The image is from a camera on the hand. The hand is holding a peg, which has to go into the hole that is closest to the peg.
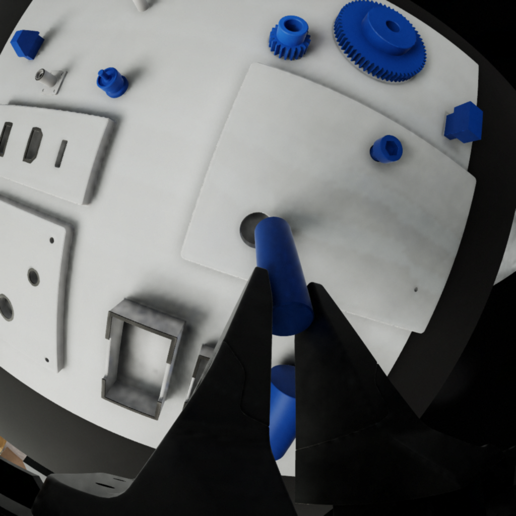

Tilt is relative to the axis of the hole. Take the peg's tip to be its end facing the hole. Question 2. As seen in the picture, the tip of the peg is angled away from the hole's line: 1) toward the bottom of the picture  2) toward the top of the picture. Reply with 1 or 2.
2

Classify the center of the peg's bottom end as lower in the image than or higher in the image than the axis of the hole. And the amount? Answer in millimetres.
Lower, 0.3 mm

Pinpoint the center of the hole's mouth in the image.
(258, 230)

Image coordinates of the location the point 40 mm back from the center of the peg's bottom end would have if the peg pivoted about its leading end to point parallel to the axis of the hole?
(286, 244)

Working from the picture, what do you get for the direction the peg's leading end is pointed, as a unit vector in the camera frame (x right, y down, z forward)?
[-0.05, -0.61, 0.79]

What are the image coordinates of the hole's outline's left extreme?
(239, 230)

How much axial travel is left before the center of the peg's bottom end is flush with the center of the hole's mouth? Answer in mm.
Can't tell exactly when looking along the axis: probably 0 to 9 mm. A side view would settle it.

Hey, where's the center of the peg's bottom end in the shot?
(272, 232)

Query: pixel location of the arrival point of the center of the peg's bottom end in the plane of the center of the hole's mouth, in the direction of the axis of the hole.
(271, 230)

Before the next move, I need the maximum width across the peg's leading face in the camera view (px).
37 px

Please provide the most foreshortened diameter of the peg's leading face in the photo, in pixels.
31 px

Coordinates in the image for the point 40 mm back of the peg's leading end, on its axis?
(284, 298)

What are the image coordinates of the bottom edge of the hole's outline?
(258, 248)

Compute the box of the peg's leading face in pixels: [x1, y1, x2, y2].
[254, 216, 290, 247]
